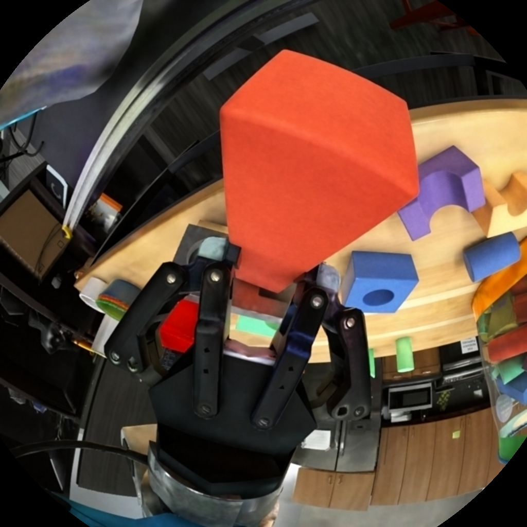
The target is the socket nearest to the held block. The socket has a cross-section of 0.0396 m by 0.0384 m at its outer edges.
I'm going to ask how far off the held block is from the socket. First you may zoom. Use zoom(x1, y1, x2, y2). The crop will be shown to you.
zoom(140, 60, 410, 330)
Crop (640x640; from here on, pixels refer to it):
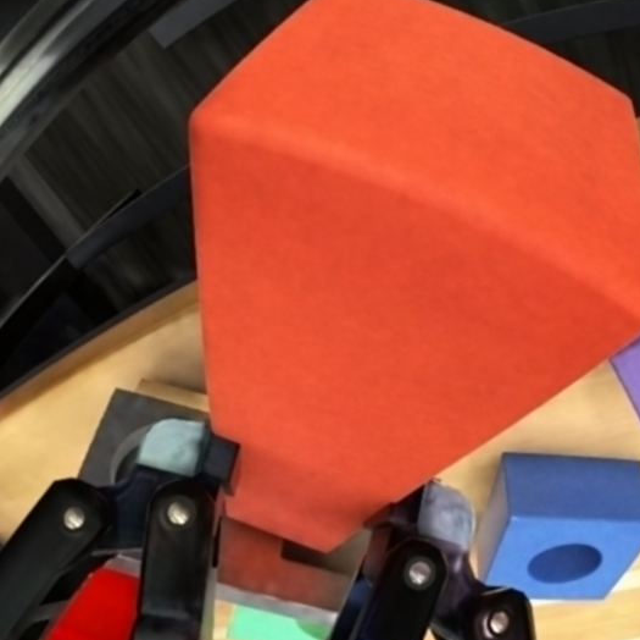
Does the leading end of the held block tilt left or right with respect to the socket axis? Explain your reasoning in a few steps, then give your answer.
Leading end at (295, 484)
50 mm back along its center line: (317, 438)
If it were straight, that would be at (334, 407)
The difference has a component of 17.4 px left
At about 3.77 px/mm, that's 17.4 / 3.77 = 4.6 mm
Its back end leans asin(4.6 / 50) = 5° that way, so its leading end points right
So: right
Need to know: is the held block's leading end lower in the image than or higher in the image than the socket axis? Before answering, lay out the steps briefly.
Leading end at (295, 484), socket at (342, 519)
Gap along the axis ≈ 5.2 mm
Pushed straight in, it lands at (292, 490)
Its miss has a component of 25.7 px up in the image
Scale that way ≈ 2.62 px/mm
Offset = 25.7 / 2.62 = 9.8 mm
So: higher
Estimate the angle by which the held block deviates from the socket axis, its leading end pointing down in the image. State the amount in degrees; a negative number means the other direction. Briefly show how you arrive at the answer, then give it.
Leading end at (295, 484)
50 mm back along its center line: (317, 438)
If it were straight, that would be at (334, 407)
The difference has a component of 30.0 px down in the image
At about 3.33 px/mm, that's 30.0 / 3.33 = 9.0 mm
Its back end leans asin(9.0 / 50) = 10° that way, so its leading end points up in the image
So: -10
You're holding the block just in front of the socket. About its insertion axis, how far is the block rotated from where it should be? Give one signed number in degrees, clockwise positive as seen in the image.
+6°
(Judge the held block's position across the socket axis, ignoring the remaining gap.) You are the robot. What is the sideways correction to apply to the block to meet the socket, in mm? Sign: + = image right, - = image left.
+18.2 mm
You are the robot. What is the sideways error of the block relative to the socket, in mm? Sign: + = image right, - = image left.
-18.2 mm
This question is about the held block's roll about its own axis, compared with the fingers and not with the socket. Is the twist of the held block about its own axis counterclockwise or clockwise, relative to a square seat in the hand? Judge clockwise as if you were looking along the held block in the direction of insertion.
clockwise
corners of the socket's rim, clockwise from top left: (301, 457), (398, 484), (385, 584), (279, 558)
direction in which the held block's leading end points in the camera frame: [-0.11, 0.24, 0.97]
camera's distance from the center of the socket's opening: 18.4 cm
